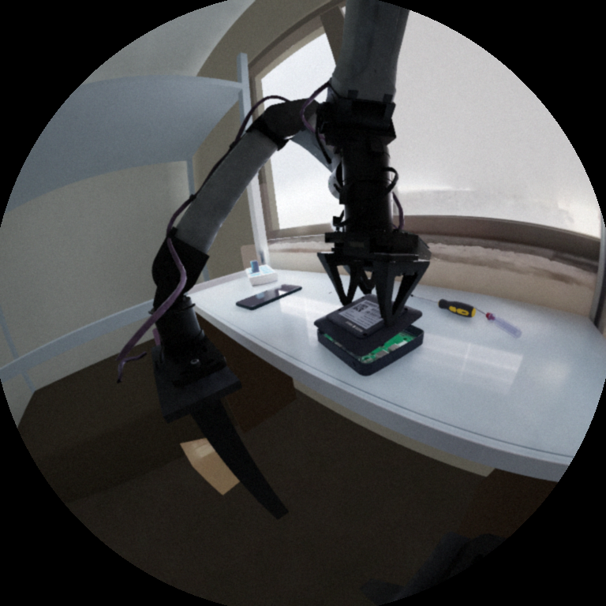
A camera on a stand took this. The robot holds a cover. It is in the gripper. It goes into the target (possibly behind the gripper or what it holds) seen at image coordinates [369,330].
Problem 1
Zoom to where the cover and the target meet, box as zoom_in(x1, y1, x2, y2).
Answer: zoom_in(270, 240, 450, 420)
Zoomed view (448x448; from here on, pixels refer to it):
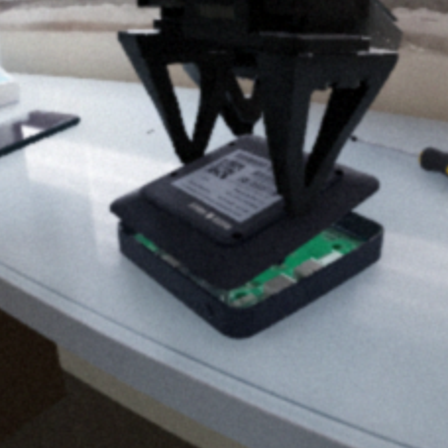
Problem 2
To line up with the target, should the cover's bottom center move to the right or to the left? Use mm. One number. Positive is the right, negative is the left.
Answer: 4
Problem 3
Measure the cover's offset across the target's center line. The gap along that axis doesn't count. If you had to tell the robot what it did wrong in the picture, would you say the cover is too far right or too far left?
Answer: I'd say it's too far left.
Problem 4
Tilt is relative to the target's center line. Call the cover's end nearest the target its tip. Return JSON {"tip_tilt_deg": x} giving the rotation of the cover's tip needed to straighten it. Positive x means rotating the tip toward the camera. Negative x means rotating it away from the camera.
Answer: {"tip_tilt_deg": 6}
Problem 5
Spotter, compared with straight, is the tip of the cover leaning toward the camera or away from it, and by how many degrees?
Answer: Away from the camera, 6°
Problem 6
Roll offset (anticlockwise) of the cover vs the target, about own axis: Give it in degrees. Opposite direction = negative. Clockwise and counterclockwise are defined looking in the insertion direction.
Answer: -1
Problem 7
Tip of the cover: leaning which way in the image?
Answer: Right
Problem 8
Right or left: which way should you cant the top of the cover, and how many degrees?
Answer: Right, 7 degrees
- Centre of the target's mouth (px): (249, 226)
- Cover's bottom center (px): (241, 201)
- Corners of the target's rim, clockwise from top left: (113, 222), (254, 171), (388, 227), (238, 313)
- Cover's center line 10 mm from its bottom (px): (239, 184)
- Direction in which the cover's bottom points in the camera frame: [0.26, 0.88, 0.39]
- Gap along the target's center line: 16 mm
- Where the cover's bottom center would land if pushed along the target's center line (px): (241, 229)
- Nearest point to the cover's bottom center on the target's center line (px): (249, 198)
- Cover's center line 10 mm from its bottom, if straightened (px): (241, 183)
